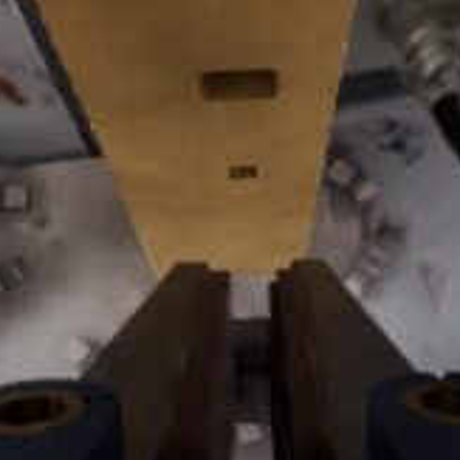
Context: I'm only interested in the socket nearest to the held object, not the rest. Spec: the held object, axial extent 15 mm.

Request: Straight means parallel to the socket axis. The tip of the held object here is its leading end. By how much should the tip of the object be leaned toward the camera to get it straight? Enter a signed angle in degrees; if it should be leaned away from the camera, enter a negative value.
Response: -4.5°

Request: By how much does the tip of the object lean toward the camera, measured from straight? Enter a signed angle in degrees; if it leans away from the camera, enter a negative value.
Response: 4.5°

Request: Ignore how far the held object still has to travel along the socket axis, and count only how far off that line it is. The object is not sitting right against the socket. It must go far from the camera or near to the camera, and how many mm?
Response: Far from the camera, by 3.2 mm.

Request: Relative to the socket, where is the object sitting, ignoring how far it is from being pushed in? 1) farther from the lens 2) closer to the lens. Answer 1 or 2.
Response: 2

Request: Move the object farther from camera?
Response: Yes
